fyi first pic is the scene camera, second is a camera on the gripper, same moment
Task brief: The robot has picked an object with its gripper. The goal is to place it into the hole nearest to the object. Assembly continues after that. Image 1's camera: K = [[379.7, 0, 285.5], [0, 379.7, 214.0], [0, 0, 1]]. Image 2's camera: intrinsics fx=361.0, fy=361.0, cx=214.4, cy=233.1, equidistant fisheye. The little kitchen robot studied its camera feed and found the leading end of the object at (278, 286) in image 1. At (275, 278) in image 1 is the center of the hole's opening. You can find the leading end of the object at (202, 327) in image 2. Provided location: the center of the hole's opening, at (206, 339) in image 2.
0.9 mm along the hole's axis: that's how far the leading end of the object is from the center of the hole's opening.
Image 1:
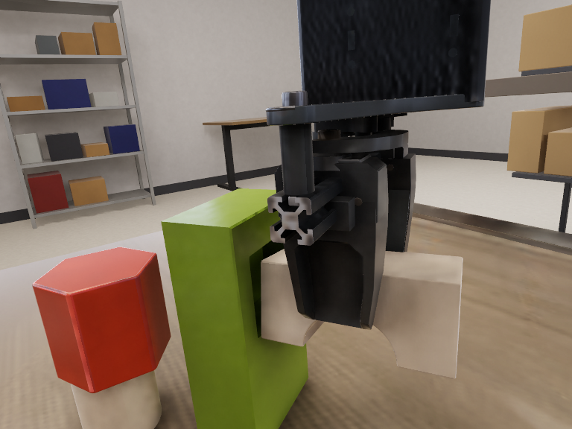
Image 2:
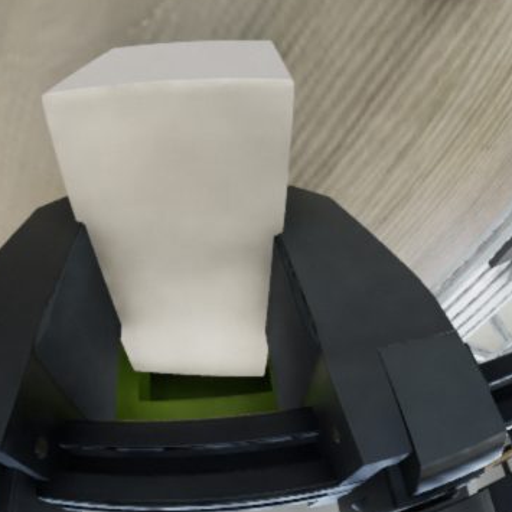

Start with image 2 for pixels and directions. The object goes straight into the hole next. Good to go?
Not yet. Roll the object 8 degrees counterclockwise, as seen from its back end. Move the object 3.4 mm towards the camera. Then push it straight in.

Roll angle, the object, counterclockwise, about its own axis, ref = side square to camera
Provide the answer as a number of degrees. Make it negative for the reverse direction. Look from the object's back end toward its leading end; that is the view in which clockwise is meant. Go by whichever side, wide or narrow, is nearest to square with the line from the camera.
-10

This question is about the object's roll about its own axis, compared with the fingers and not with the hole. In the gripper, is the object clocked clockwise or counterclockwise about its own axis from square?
clockwise
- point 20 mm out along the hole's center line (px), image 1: (324, 286)
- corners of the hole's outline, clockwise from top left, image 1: (248, 256), (290, 226), (295, 296), (257, 339)
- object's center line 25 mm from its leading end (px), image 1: (341, 296)
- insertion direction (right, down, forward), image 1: [-0.90, -0.06, 0.44]
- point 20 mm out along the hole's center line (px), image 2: (201, 284)
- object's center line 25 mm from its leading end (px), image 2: (195, 252)
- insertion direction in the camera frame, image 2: [0.03, 0.78, 0.63]
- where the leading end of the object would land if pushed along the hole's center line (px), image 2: (203, 329)
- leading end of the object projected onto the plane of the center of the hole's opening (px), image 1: (276, 286)
